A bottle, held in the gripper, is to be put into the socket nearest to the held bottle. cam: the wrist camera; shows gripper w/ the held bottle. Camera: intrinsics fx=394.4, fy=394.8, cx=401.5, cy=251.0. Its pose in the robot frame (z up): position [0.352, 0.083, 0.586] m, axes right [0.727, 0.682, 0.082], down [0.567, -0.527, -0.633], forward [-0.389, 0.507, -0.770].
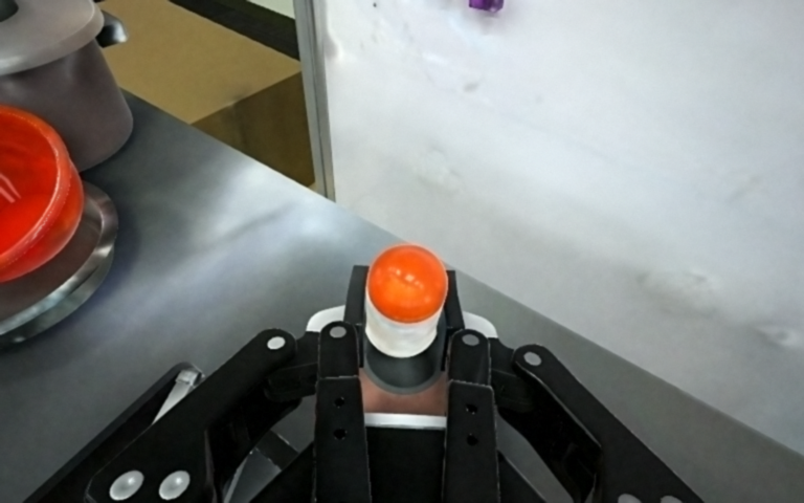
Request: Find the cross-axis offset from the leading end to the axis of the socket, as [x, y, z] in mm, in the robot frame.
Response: [8.3, -6.2, 0.0]

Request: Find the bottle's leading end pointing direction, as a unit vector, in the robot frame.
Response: [-0.13, 0.18, -0.97]

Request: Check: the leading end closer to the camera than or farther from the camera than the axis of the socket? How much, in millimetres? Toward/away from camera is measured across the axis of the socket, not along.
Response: Farther, 9.7 mm

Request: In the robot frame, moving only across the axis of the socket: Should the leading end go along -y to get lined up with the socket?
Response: Yes

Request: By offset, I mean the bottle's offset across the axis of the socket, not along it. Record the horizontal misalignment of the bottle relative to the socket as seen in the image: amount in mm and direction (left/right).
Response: 3.4 mm left

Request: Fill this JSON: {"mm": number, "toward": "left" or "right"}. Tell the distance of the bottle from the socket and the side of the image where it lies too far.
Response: {"mm": 3.4, "toward": "left"}

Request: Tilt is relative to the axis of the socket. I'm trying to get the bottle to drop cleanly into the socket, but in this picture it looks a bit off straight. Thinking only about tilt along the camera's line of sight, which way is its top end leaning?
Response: Toward the camera

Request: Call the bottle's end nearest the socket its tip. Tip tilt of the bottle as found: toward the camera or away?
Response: As found, the tip is tilted 13° away from the camera.

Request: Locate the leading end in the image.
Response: [401, 321]

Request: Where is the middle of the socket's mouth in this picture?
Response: [403, 350]

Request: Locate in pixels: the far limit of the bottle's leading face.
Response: [407, 287]

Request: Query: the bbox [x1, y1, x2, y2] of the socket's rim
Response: [365, 317, 440, 387]

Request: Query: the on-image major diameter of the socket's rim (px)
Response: 75 px

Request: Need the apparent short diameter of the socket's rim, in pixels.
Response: 69 px

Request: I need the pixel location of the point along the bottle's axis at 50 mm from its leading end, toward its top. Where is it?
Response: [408, 280]

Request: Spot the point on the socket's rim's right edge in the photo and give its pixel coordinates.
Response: [440, 357]

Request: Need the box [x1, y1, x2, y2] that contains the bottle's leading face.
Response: [364, 287, 437, 358]

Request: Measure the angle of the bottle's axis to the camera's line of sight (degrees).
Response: 17°

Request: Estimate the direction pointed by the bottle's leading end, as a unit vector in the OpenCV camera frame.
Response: [-0.05, 0.45, 0.89]

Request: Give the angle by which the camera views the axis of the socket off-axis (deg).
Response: 26°

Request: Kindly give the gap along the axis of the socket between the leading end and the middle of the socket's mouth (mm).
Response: 9.8 mm

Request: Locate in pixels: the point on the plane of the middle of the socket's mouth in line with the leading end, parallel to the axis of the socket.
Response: [399, 331]
